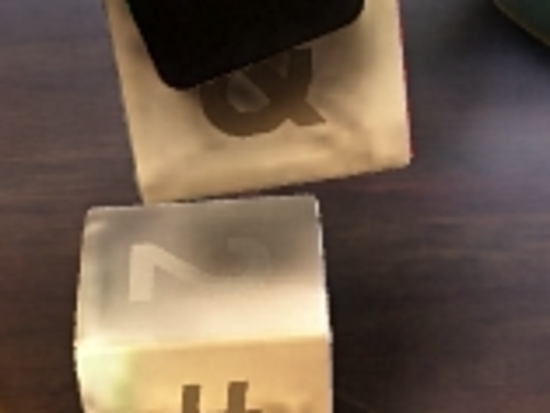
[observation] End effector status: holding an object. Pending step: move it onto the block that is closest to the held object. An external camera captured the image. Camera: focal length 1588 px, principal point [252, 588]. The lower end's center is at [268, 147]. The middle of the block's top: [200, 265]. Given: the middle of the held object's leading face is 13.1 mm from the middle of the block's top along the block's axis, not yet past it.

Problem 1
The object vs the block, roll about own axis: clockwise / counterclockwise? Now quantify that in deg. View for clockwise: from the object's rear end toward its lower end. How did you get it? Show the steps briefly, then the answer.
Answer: Across its lower end, its midline runs from [141, 167] to [396, 128]
Matched to the block, that would run from [141, 165] to [397, 130]
So it's rolled about 3° counterclockwise
Final answer: Counterclockwise, 3 degrees
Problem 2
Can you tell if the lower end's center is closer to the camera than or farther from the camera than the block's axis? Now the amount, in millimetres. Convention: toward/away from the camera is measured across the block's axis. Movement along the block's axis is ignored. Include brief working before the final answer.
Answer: Lower end at [268, 147], block at [200, 265]
Gap along the axis ≈ 13.1 mm
Pushed straight on, it lands at [274, 243]
Its miss has a component of 15.4 px farther from the camera
Scale that way ≈ 4.77 px/mm
Offset = 15.4 / 4.77 = 3.2 mm
Final answer: Farther, 3.2 mm
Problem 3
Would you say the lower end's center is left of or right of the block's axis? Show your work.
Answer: Lower end at [268, 147], block at [200, 265]
Gap along the axis ≈ 13.1 mm
Pushed straight on, it lands at [274, 243]
Its miss has a component of 75.4 px right
Scale that way ≈ 8.3 px/mm
Offset = 75.4 / 8.3 = 9.1 mm
Final answer: Right
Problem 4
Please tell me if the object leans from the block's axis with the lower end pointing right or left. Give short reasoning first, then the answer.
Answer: Lower end at [268, 147]
10 mm back along its center line: [256, 60]
If it were straight, that would be at [263, 67]
The difference has a component of 6.0 px left
At about 8.99 px/mm, that's 6.0 / 8.99 = 0.7 mm
Its rear end leans asin(0.7 / 10) = 4° that way, so its lower end points right
Final answer: Right
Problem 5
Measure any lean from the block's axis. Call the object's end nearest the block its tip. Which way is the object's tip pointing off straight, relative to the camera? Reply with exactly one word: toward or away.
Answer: toward
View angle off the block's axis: 55 degrees
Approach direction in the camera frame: [0.06, 0.69, 0.72]
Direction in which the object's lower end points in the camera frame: [0.14, 0.83, 0.54]
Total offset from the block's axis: 9.6 mm
